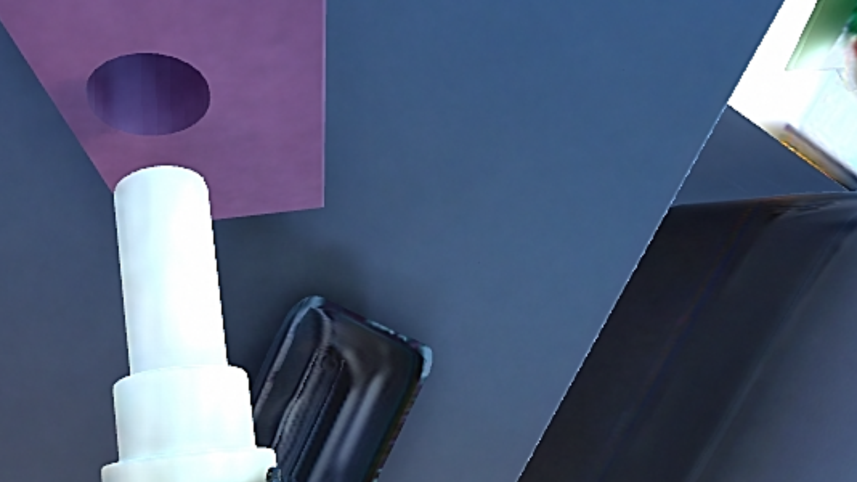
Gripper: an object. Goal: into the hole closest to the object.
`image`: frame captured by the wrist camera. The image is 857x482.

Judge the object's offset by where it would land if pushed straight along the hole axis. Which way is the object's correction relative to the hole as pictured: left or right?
Left

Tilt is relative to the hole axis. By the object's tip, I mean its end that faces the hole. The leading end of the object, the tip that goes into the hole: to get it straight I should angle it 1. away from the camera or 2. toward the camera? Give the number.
1

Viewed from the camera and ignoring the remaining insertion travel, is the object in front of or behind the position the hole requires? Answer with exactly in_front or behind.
in_front

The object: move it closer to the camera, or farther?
Farther

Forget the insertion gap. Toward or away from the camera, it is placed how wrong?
Too much toward the camera

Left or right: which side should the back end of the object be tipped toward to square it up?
Left

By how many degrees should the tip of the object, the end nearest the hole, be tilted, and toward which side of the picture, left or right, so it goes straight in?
5° to the right
